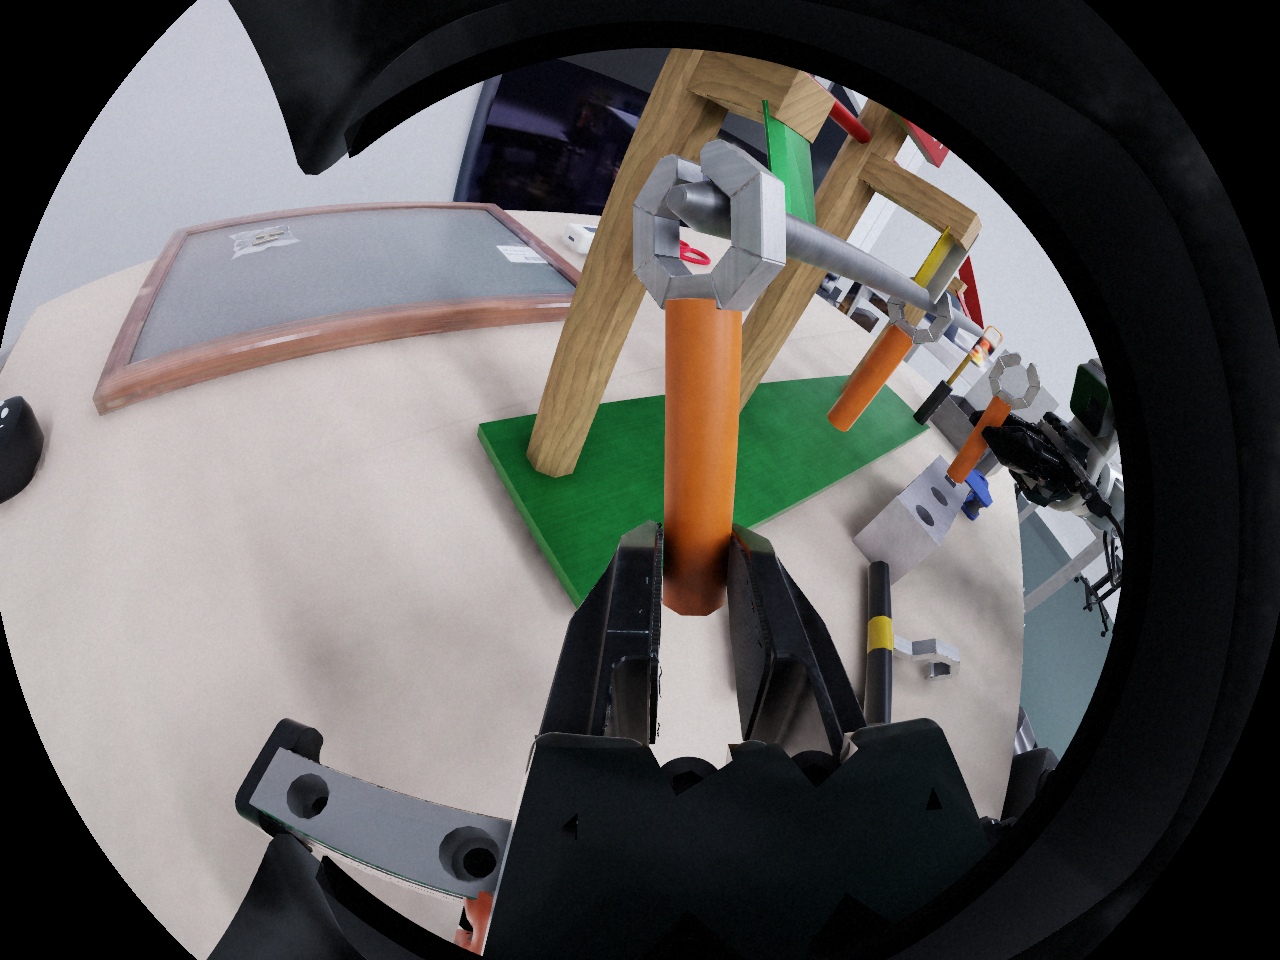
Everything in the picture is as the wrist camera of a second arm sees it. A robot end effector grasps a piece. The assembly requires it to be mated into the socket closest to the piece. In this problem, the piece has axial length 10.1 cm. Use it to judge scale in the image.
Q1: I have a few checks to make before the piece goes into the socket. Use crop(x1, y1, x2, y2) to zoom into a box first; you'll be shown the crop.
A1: crop(920, 400, 1030, 510)
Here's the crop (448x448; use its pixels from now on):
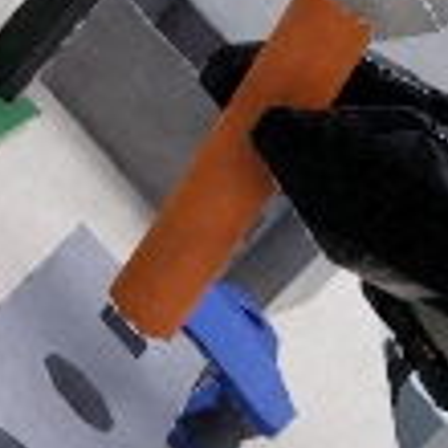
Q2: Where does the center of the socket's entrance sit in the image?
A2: [79, 392]
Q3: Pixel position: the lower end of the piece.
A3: [142, 311]
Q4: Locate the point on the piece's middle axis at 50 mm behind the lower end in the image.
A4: [287, 90]
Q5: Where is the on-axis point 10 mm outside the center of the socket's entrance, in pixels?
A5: [115, 355]
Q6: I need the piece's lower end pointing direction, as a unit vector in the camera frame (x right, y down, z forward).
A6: [-0.14, 0.72, 0.68]
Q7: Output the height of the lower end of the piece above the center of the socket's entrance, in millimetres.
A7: 18.2 mm
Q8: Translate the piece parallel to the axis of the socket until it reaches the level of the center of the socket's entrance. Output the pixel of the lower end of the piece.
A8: [76, 378]
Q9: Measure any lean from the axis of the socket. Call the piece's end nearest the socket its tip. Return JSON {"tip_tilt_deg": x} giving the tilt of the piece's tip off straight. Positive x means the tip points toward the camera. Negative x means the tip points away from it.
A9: {"tip_tilt_deg": -10}
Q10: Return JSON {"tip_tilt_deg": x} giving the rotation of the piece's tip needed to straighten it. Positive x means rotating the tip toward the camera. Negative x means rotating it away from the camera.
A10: {"tip_tilt_deg": 10}
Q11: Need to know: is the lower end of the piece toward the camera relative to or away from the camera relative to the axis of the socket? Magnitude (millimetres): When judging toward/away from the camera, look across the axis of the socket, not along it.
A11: Hard to tell from this view: somewhere between 5.0 mm toward and 6.0 mm away. I'd look again from closer, or from another side.
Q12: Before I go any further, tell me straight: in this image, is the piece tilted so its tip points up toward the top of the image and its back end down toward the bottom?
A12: No
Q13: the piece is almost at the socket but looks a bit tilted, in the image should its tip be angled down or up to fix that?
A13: its tip should be angled up.
